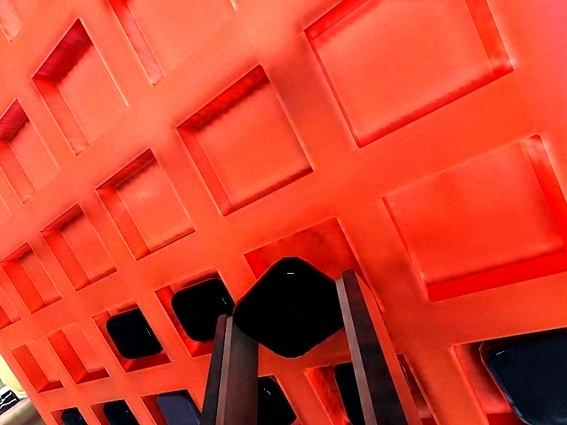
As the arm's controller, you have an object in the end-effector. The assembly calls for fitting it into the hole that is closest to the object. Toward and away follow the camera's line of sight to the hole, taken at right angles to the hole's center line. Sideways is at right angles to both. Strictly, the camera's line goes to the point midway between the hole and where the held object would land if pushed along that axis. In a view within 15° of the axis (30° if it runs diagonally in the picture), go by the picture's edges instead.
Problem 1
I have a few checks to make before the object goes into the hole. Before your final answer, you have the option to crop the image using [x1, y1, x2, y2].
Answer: [150, 110, 450, 410]
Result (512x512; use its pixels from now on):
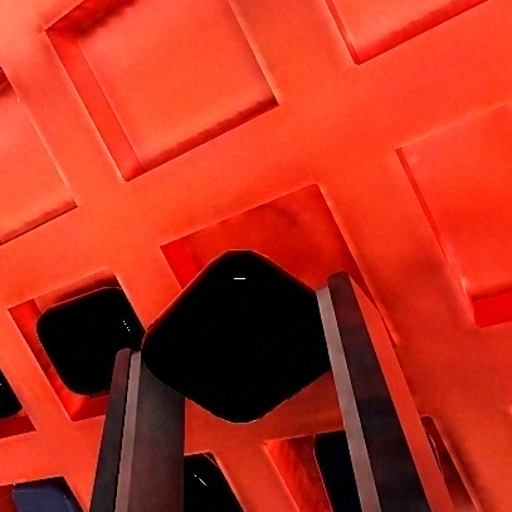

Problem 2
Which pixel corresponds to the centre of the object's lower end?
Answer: (242, 326)

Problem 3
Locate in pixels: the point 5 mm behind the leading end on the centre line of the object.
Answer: (239, 342)

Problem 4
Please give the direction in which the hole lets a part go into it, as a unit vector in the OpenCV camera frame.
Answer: [0.32, -0.26, 0.91]

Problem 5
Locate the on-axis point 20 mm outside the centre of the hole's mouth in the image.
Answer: (250, 336)

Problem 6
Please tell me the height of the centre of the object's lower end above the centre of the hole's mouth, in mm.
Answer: 20.6 mm

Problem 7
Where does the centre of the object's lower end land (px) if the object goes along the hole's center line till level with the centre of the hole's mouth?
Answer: (264, 283)

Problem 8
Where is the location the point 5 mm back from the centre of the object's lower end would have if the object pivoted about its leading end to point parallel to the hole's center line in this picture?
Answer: (236, 339)

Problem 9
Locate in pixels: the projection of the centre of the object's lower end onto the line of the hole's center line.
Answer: (249, 337)

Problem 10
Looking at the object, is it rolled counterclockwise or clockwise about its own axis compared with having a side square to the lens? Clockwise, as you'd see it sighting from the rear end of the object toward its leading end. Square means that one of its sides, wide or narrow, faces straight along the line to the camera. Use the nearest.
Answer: clockwise

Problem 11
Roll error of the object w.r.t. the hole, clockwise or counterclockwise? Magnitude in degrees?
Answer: counterclockwise, 23 degrees

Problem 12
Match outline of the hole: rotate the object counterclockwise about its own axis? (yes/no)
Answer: no

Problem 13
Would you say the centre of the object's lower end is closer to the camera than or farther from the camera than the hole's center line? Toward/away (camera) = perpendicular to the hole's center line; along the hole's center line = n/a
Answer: closer

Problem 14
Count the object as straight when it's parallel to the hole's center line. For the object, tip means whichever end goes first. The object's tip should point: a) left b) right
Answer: b

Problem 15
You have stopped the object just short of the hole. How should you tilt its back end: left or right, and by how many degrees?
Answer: Left, 12°

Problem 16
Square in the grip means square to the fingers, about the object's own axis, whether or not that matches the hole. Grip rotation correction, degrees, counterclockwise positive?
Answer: -23°

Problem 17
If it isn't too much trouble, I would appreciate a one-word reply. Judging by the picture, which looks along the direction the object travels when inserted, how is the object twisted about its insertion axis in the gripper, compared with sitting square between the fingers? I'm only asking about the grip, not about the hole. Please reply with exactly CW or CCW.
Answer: CCW

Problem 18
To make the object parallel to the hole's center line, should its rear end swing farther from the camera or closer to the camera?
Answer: closer

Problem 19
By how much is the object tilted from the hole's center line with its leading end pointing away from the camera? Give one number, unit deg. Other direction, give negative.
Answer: -7
